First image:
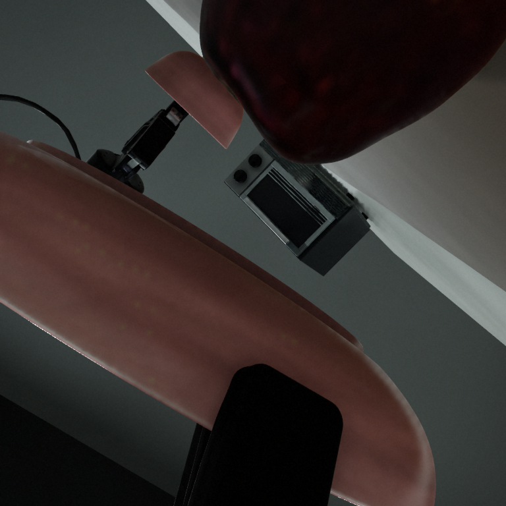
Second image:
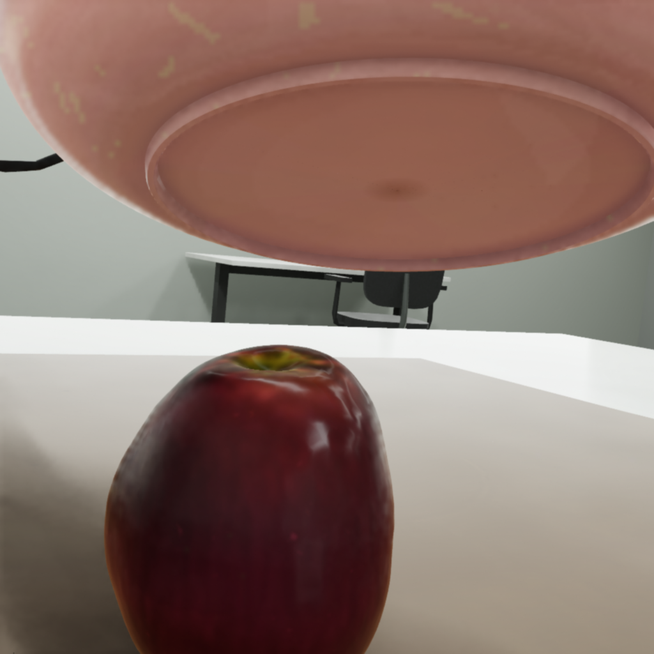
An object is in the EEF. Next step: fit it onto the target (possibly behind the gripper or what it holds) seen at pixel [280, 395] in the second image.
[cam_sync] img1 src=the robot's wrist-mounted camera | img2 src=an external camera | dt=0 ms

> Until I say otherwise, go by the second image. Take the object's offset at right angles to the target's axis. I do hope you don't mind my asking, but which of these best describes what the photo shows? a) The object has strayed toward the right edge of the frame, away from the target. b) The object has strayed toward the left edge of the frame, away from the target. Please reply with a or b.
a
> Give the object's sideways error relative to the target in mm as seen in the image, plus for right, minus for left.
+24.5 mm
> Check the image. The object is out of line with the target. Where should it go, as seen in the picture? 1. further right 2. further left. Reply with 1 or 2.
2
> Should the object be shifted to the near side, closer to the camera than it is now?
Yes
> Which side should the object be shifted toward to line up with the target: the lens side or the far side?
the lens side
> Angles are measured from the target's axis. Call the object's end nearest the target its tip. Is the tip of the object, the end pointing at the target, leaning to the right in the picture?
Yes
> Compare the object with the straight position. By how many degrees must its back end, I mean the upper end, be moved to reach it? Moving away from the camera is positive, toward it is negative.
-18°
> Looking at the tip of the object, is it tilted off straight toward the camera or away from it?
Toward
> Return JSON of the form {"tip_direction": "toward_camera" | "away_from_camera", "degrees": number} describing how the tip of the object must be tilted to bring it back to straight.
{"tip_direction": "away_from_camera", "degrees": 18}
